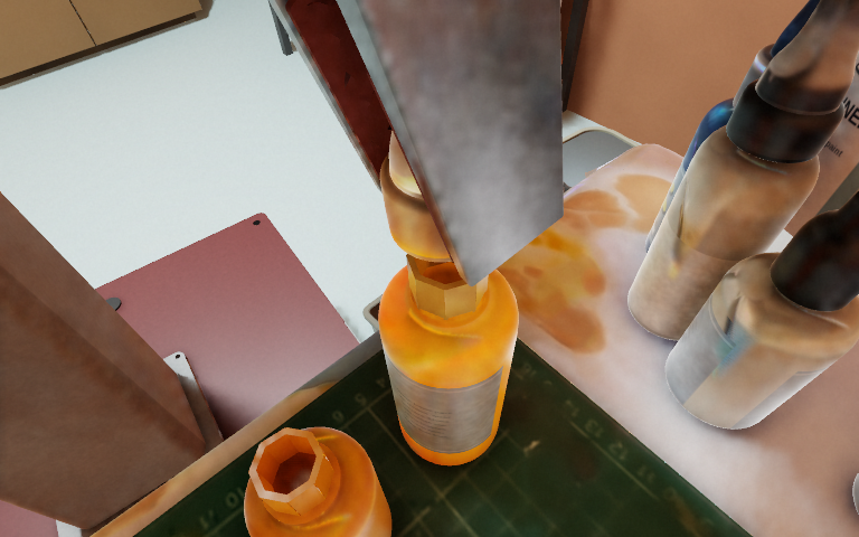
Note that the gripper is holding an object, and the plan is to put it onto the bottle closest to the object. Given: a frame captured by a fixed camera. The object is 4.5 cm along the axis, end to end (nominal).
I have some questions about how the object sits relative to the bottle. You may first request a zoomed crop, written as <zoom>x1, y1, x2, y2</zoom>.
<zoom>350, 140, 530, 320</zoom>
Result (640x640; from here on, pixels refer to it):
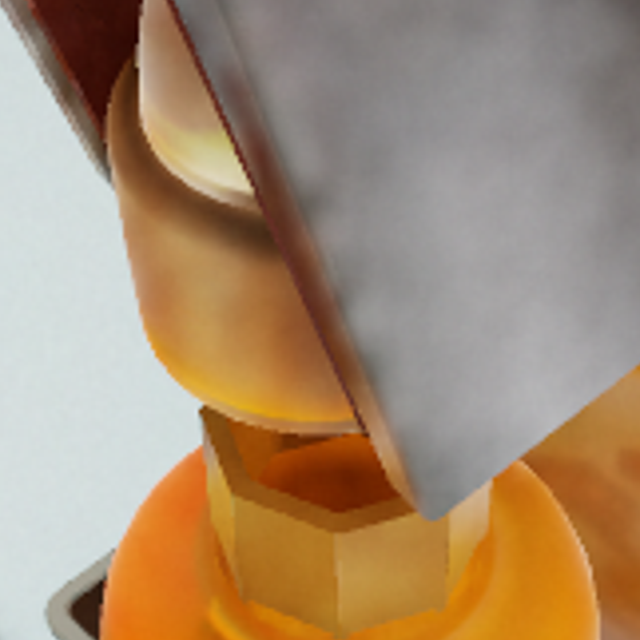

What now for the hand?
Tilt the object's rear end 3° right and 3° farther from the camera, pivoting on its lower end. Shift the object 3.9 mm closer to the camera. Then slide it straight on.

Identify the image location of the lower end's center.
(332, 283)

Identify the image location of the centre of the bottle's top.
(346, 415)

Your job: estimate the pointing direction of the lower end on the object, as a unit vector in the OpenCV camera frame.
[0.10, 0.60, 0.80]

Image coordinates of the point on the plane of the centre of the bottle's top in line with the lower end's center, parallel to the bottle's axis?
(334, 367)
